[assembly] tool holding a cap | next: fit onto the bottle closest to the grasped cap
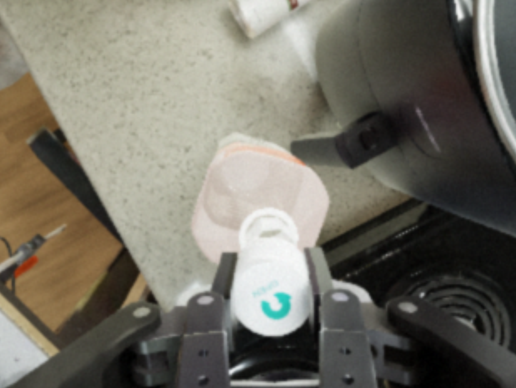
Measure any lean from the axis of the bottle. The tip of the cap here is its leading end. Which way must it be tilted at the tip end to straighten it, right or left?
left
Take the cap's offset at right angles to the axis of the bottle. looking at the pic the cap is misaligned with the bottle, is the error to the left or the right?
to the left
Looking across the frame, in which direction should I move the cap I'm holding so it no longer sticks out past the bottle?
To the right.
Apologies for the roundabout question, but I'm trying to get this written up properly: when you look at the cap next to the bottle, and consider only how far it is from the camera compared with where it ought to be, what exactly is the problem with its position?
It's too close to the camera
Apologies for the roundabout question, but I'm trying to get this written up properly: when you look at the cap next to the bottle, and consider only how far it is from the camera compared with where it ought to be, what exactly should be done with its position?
Move it farther from the camera
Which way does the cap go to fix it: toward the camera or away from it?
Away from the camera, 1.7 mm.
